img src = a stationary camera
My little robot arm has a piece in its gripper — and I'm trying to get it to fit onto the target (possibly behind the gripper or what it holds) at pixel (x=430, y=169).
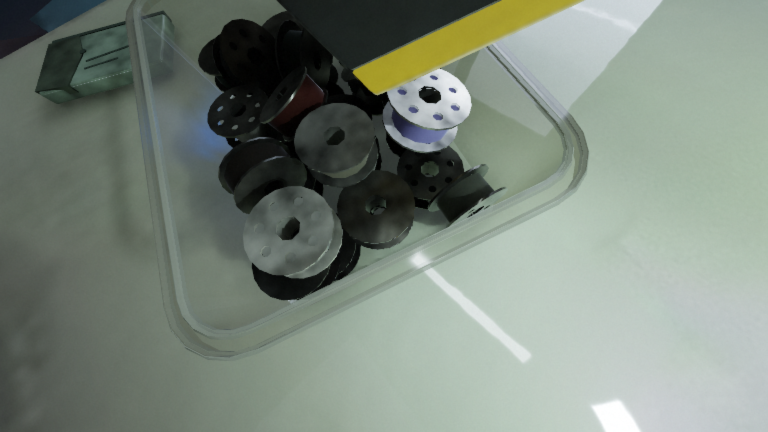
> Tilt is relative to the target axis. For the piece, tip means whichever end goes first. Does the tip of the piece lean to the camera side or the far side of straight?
It leans to the camera side, by 6°.

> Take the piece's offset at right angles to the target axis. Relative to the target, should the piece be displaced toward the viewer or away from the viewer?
Toward the viewer

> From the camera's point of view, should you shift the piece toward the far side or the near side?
The near side

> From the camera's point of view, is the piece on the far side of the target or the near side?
The far side

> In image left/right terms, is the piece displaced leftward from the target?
Yes

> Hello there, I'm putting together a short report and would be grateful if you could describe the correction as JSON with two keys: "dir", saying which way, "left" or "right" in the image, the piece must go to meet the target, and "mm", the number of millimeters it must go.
{"dir": "right", "mm": 4.8}

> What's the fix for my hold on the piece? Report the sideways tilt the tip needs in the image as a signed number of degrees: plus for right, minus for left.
12°

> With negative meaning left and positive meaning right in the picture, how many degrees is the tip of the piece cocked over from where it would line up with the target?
-12°

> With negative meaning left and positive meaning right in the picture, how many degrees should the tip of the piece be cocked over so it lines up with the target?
12°
